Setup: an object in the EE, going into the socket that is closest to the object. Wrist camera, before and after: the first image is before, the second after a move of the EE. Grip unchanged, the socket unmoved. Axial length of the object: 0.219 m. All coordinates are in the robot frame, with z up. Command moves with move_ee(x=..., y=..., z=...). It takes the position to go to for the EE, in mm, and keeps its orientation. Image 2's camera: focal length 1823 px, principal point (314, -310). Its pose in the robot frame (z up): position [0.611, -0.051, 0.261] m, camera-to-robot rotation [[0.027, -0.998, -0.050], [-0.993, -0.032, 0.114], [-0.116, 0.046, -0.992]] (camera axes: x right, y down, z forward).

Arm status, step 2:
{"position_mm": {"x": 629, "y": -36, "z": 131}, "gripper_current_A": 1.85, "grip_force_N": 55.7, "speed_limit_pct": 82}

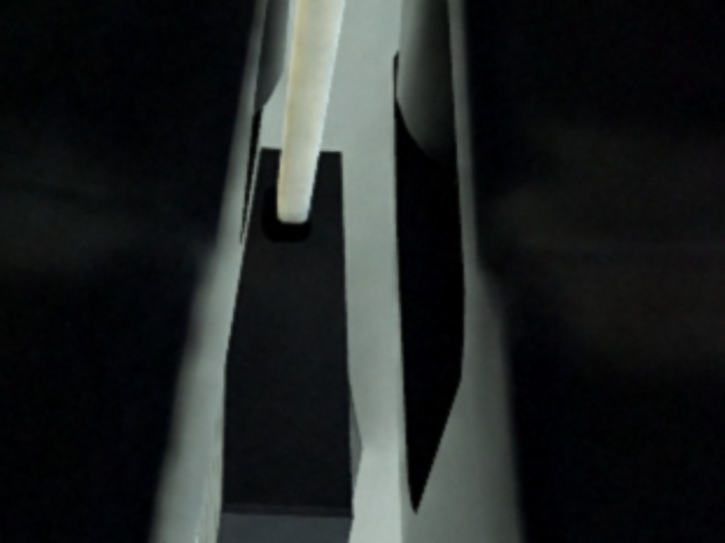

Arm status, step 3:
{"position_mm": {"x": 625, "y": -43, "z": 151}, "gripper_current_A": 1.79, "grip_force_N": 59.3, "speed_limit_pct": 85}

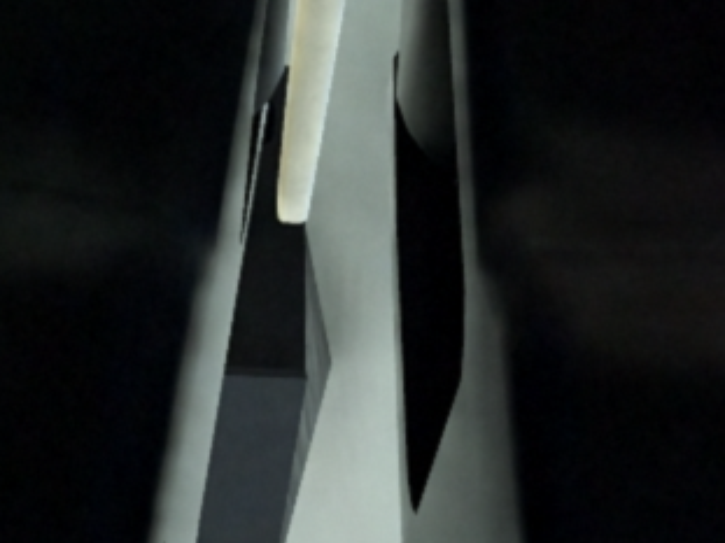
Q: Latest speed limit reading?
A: 85%
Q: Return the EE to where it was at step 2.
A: move_ee(x=629, y=-36, z=131)
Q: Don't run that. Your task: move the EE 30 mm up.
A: move_ee(x=625, y=-43, z=181)
